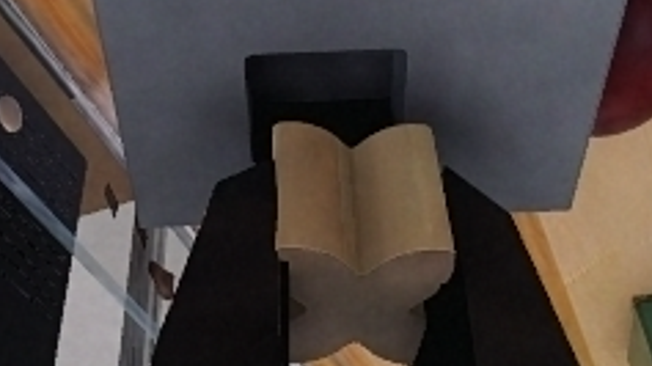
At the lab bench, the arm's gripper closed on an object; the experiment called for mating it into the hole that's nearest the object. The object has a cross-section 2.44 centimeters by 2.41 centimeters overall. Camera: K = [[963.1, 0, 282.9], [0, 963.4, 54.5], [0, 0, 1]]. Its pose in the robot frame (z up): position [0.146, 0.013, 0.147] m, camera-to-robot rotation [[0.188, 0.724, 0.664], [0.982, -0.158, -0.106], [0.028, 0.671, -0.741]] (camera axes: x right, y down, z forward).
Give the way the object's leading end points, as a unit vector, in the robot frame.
[0.11, 0.01, -0.99]

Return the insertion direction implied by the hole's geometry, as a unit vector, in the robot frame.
[0.00, 0.00, -1.00]

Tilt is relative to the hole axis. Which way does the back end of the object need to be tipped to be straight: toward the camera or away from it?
The back end needs to be tipped away from the camera.

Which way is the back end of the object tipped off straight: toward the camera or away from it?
The back end is tipped toward the camera.

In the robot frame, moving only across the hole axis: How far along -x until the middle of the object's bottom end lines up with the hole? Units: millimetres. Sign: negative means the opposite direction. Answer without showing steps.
2.6

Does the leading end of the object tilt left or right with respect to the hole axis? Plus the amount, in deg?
Right, 1°

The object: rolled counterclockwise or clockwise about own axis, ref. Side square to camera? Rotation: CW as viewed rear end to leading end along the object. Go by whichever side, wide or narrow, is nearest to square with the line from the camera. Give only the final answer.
Clockwise

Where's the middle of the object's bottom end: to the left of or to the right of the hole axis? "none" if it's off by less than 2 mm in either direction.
Right

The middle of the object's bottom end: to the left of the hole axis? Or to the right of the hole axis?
Right

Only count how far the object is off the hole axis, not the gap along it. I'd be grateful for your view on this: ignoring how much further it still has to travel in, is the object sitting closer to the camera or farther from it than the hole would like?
farther

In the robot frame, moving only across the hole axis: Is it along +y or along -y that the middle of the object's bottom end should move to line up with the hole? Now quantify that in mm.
-y, 2.3 mm

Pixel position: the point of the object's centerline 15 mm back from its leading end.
(353,252)

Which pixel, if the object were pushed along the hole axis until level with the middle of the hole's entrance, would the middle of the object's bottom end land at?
(341,118)
